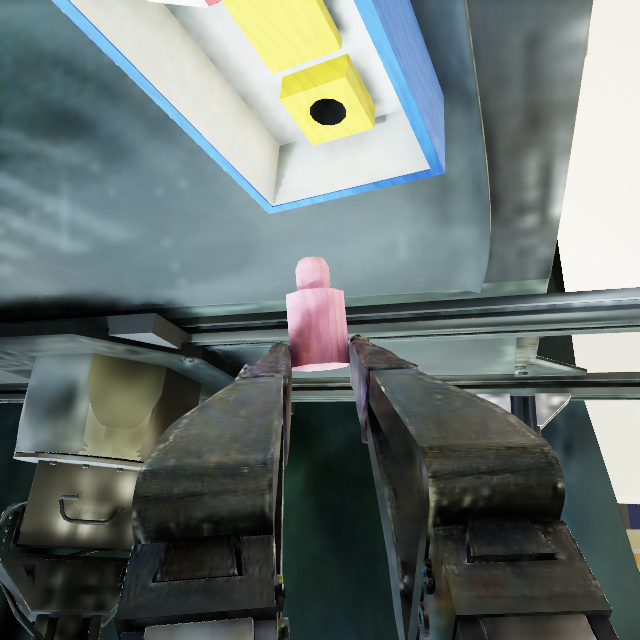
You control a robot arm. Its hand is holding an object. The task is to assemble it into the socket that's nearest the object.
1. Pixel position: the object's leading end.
(311, 260)
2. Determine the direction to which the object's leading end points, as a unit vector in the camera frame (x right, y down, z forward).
[-0.08, -0.98, 0.21]
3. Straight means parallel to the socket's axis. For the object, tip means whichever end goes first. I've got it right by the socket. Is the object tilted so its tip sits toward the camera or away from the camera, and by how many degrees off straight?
Tip toward the camera, 9°
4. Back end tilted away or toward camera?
away
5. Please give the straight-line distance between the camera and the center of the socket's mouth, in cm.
16.9 cm
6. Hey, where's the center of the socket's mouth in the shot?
(327, 114)
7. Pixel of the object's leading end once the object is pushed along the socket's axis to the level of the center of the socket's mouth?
(320, 150)
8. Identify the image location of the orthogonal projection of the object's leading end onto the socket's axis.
(318, 233)
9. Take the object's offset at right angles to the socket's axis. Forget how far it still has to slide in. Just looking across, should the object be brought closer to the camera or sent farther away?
closer
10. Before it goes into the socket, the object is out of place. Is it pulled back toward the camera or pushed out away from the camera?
Pushed out
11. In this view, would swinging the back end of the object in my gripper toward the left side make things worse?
No
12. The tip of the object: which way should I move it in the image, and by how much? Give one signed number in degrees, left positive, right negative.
-9°
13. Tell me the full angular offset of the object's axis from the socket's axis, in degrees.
13 degrees
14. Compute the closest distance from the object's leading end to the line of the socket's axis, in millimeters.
16.6 mm
